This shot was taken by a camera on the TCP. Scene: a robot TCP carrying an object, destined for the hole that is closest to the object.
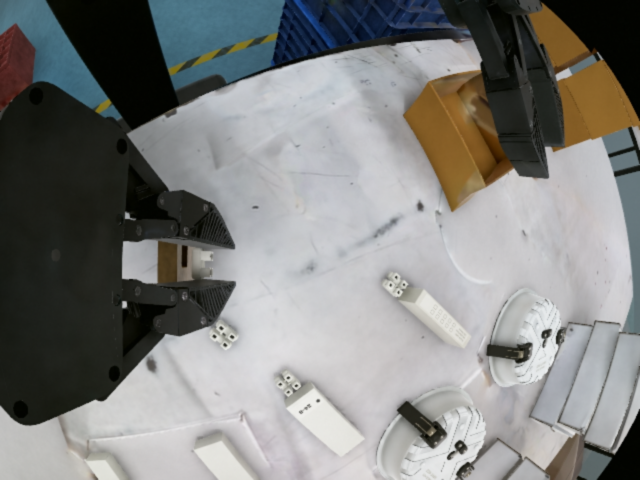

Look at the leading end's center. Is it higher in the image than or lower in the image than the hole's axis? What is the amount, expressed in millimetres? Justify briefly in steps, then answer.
Leading end at (193, 263), hole at (184, 250)
Gap along the axis ≈ 7.6 mm
Pushed straight in, it lands at (183, 263)
Its miss has a component of 12.8 px down in the image
Scale that way ≈ 1.35 px/mm
Offset = 12.8 / 1.35 = 9.5 mm
=> 9.5 mm lower
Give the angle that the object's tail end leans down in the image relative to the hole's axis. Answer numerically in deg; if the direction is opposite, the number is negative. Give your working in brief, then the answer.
Leading end at (193, 263)
10 mm back along its center line: (206, 264)
If it were straight, that would be at (206, 264)
The difference has a component of 0.2 px down in the image
At about 1.37 px/mm, that's 0.2 / 1.37 = 0.1 mm
Its tail end leans asin(0.1 / 10) = 1° that way, so its leading end points up in the image
=> 1
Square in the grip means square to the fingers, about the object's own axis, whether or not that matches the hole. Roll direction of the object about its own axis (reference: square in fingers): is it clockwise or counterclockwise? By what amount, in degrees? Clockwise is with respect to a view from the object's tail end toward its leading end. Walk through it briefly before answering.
Across its leading end, its midline runs from (193, 278) to (193, 248)
Square in the fingers, that would run from (193, 278) to (193, 248)
So it's rolled about 0°
=> 0°
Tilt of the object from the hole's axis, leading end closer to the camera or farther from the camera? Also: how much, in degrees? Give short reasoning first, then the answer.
If it were straight, the object would be seen about 79° from end-on
It's seen about 79° from end-on
Its tail end leans 79 - 79 = 0°
=> 0°
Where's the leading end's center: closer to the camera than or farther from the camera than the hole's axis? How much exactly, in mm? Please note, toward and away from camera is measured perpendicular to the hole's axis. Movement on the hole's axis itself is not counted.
Hard to tell from this view: somewhere between 13.0 mm closer and 1.0 mm farther. A closer look or another angle would help.
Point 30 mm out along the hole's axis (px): (223, 251)
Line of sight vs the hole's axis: 77°
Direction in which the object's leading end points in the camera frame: [-0.97, -0.03, -0.25]
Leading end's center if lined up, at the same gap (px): (194, 250)
